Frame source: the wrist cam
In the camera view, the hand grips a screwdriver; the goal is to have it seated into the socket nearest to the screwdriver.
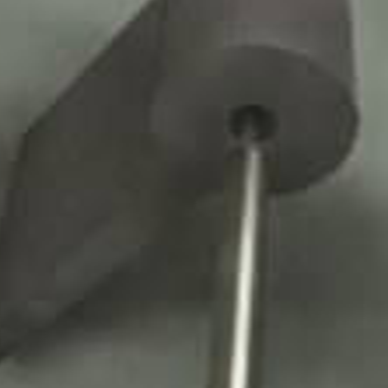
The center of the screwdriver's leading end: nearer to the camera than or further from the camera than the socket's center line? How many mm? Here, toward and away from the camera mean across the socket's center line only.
further, 2.0 mm
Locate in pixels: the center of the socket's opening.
(252, 124)
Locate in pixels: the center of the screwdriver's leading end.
(249, 157)
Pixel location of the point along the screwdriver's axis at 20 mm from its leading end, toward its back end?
(239, 315)
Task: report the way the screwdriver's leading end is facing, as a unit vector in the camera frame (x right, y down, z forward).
[0.10, -0.57, 0.82]
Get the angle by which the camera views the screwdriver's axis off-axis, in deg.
45.7°
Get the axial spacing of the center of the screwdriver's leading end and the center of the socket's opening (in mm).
2.8 mm
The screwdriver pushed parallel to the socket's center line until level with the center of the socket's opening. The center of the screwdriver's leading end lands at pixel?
(249, 138)
